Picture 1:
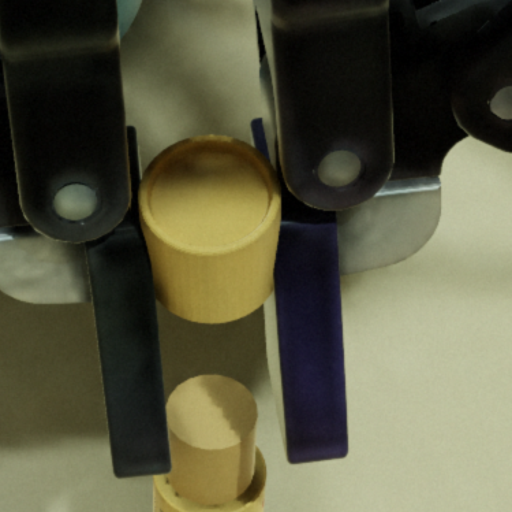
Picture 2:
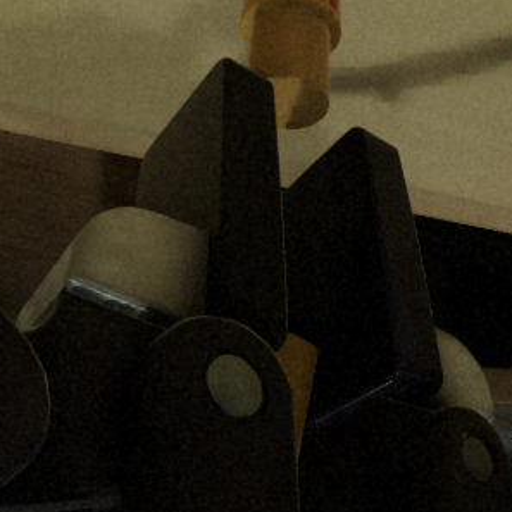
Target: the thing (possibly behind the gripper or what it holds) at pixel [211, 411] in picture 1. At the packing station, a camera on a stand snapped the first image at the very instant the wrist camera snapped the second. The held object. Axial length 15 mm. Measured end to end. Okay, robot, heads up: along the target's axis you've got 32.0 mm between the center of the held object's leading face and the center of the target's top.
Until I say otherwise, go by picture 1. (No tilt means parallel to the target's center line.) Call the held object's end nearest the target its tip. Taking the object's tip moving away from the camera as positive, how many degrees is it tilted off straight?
7.9°
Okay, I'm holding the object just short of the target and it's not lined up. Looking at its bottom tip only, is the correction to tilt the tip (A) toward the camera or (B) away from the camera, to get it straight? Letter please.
A
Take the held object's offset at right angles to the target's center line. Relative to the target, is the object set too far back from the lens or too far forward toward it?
Too far forward toward the lens, 2.4 mm.
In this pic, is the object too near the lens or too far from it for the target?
Too near
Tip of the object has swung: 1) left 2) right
2
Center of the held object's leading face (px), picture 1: [212, 266]
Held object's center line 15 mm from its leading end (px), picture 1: [209, 193]
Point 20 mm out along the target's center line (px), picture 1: [215, 314]
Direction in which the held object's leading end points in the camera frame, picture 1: [0.10, 0.47, 0.87]
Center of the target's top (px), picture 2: [286, 104]
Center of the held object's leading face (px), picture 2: [251, 337]
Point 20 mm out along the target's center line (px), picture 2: [276, 238]
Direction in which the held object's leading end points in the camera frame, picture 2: [0.20, -0.87, 0.44]
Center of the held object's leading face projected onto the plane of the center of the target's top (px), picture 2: [271, 109]
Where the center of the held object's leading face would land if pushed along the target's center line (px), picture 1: [207, 427]
